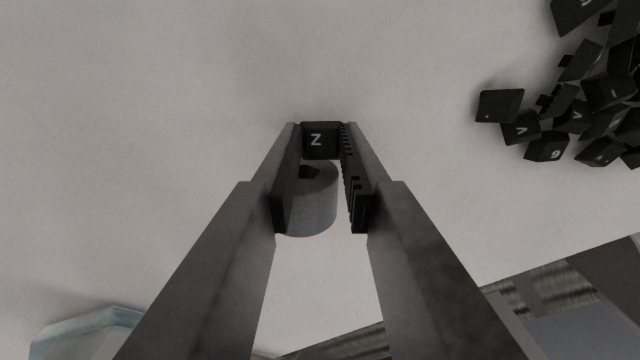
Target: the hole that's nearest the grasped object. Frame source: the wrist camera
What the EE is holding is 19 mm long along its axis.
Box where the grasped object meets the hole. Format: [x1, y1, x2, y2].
[260, 80, 400, 220]
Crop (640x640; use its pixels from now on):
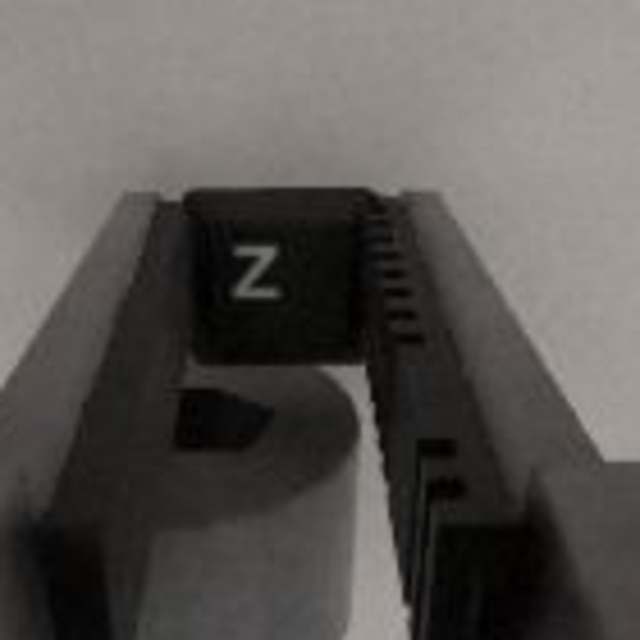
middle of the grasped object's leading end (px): (281, 372)
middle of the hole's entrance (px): (182, 417)
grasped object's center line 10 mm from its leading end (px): (280, 279)
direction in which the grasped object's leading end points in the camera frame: [0.01, 0.84, 0.54]
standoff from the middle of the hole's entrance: 3.0 mm
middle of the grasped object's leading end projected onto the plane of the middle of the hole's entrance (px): (281, 397)
